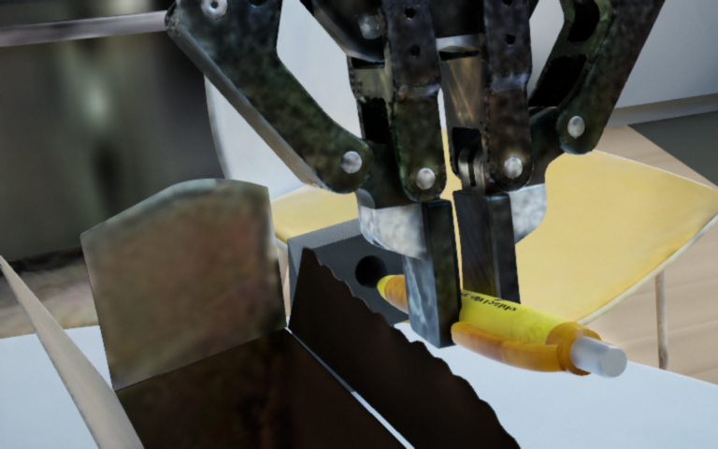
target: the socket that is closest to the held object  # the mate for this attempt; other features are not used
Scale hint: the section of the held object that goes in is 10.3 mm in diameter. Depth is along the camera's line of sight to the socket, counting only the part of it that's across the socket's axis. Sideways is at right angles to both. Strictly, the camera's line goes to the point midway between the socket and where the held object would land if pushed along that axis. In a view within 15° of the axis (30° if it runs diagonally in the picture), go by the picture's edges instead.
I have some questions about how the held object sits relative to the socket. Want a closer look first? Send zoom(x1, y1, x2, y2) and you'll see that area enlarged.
zoom(300, 220, 400, 320)
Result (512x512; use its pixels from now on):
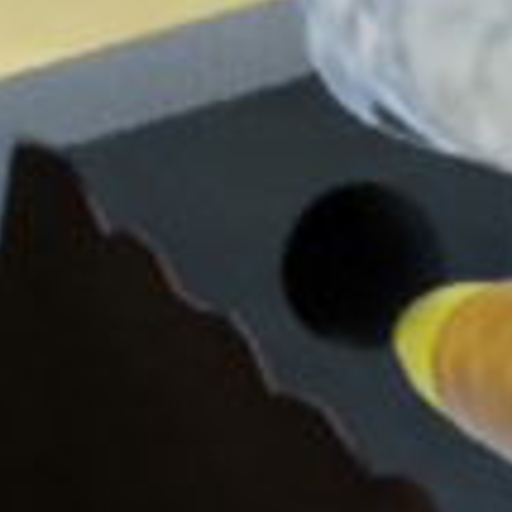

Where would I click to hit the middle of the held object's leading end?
[430, 336]

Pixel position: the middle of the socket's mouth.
[363, 266]

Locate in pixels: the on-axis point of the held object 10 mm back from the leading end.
[482, 353]

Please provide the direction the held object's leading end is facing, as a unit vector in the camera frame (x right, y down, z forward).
[-0.30, -0.05, 0.95]

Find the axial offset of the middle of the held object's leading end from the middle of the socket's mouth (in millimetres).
9.7

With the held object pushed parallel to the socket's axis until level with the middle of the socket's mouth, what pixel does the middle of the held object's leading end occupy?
[385, 316]

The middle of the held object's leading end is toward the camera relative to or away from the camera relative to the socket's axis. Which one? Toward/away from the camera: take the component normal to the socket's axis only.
away

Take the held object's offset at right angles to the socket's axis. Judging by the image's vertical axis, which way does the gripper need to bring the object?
Up

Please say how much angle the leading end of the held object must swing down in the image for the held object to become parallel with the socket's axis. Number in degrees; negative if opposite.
-2
